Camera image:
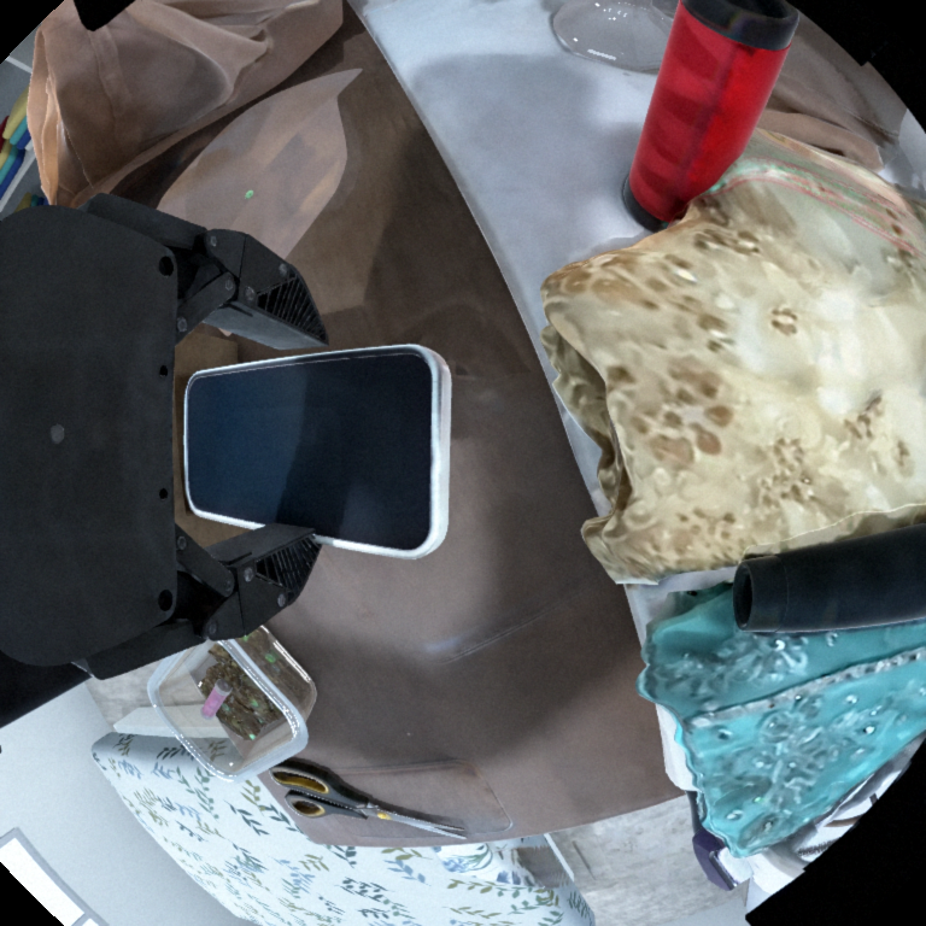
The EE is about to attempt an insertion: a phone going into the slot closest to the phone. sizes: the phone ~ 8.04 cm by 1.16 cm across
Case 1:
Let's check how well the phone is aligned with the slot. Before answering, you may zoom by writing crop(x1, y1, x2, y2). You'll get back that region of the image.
crop(50, 230, 570, 750)
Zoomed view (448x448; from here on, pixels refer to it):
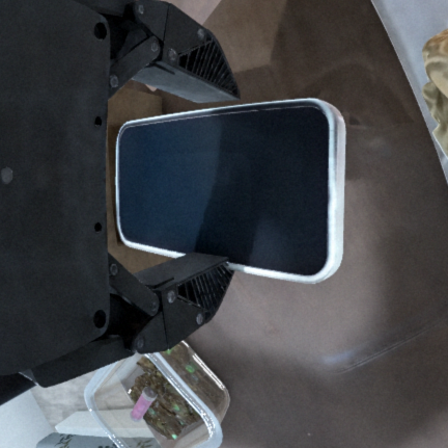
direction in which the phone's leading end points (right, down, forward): [-0.94, -0.05, 0.34]
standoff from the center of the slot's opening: 4 mm
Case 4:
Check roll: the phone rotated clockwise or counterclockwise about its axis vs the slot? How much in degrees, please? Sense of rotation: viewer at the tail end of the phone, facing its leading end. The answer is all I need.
clockwise, 1°
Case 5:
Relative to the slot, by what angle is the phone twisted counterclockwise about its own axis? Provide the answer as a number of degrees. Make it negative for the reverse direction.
-1
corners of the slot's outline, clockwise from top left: [107, 121], [122, 123], [132, 243], [117, 247]
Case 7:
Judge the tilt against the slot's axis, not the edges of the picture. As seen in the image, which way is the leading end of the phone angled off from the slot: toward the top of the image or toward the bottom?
top
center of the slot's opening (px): [118, 183]
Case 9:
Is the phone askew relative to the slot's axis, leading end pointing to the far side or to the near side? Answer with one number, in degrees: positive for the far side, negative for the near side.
11
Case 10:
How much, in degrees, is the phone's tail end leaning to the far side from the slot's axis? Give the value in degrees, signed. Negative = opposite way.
-11
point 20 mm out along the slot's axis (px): [137, 180]
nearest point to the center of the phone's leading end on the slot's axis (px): [121, 182]
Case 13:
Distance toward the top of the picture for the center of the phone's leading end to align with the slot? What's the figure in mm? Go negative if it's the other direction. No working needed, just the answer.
1
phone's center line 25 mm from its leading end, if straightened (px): [147, 180]
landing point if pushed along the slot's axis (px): [117, 184]
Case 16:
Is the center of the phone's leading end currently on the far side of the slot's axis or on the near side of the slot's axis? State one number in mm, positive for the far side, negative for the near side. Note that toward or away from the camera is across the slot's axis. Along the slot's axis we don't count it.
-1
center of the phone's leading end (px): [121, 183]
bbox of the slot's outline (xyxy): [107, 121, 132, 247]
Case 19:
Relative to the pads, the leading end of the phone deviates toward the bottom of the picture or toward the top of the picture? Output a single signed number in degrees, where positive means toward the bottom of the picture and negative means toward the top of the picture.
-1
